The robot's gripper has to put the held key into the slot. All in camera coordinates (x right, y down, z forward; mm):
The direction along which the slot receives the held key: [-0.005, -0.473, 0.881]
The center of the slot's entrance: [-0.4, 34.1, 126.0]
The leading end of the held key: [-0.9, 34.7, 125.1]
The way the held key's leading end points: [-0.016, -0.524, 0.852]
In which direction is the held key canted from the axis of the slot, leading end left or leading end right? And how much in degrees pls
1° left

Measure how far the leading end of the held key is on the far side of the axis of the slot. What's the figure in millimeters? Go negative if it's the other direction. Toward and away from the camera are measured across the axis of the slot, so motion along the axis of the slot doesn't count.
0.1

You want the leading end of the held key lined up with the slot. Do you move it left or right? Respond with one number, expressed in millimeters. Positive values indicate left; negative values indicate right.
-0.5

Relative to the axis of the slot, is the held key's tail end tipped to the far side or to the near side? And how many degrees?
3° to the far side
